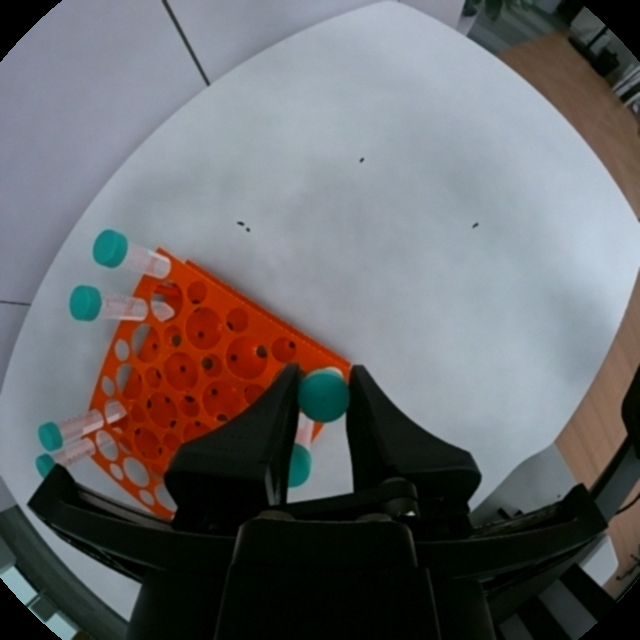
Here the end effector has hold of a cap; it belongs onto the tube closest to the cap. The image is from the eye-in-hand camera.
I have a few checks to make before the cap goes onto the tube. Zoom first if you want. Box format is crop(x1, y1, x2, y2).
crop(280, 320, 390, 430)
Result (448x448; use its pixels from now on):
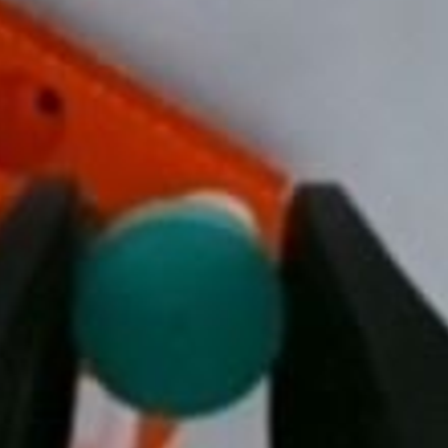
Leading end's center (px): [178, 299]
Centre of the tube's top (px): [213, 356]
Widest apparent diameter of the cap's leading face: 205 px
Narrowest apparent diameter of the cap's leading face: 196 px
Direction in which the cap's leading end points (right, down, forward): [0.01, 0.04, 1.00]
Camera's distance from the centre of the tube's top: 12.3 cm
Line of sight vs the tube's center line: 16.6 degrees
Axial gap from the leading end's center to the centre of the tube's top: 0 mm
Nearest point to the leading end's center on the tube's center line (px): [213, 356]
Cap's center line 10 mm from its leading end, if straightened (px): [178, 323]
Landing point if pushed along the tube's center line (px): [178, 298]
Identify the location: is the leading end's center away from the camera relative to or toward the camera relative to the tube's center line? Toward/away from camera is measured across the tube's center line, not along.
Toward
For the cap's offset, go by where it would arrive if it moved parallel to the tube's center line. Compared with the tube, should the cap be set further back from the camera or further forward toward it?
Further back
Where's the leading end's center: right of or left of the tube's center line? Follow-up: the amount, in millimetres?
3 mm left
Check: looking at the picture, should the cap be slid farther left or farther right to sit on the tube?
Farther right
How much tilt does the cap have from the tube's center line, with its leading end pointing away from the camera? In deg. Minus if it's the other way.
1.3
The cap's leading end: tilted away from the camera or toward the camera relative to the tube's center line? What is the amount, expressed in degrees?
1.3 degrees away
